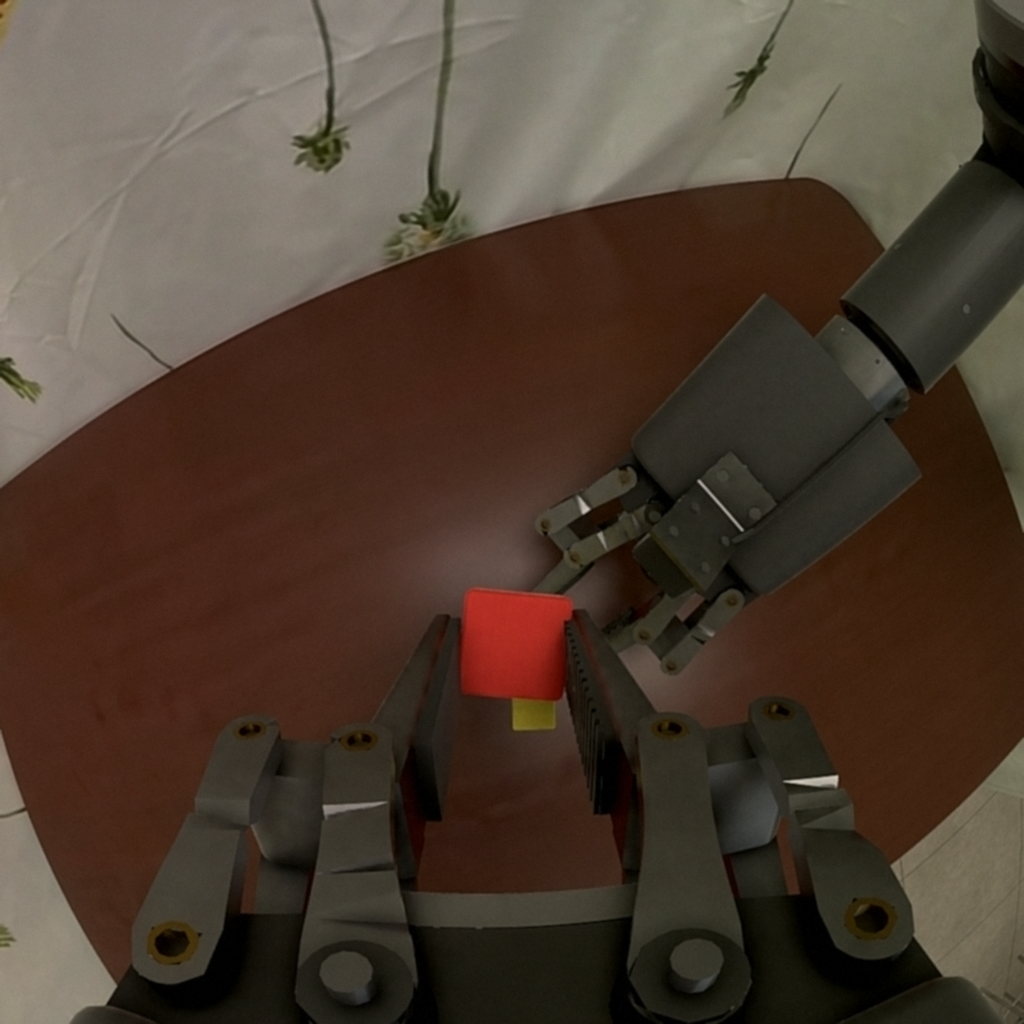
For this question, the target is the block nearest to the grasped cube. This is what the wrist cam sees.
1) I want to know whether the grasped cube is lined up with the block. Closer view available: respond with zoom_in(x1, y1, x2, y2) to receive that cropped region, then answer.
zoom_in(300, 480, 610, 790)
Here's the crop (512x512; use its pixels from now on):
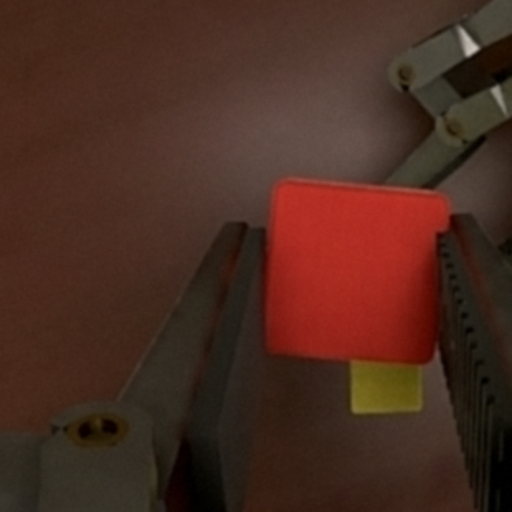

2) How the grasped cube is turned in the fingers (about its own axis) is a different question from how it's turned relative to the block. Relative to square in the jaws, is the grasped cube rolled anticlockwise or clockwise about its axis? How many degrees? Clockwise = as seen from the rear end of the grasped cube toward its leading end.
Clockwise, 7°

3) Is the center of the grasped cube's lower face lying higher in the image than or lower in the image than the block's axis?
Higher

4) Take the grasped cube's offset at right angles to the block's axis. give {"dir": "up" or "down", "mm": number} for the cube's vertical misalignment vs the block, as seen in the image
{"dir": "up", "mm": 15}

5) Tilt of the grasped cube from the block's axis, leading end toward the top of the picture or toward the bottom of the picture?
Up

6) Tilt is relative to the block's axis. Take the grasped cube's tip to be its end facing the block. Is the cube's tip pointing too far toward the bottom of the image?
No

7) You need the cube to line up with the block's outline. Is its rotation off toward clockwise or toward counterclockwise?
It's off toward clockwise.

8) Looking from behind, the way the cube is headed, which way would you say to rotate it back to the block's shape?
Counterclockwise.
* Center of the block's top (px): (384, 342)
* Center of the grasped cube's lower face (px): (354, 264)
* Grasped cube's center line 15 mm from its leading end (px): (354, 275)
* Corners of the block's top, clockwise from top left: (346, 269), (418, 266), (423, 411), (351, 414)
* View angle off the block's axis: 9°
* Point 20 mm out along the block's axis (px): (388, 360)
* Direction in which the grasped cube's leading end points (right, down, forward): [0.00, 0.13, 0.99]
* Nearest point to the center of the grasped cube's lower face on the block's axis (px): (385, 343)
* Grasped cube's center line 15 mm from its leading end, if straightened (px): (353, 270)
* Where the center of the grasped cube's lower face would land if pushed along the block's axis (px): (354, 263)
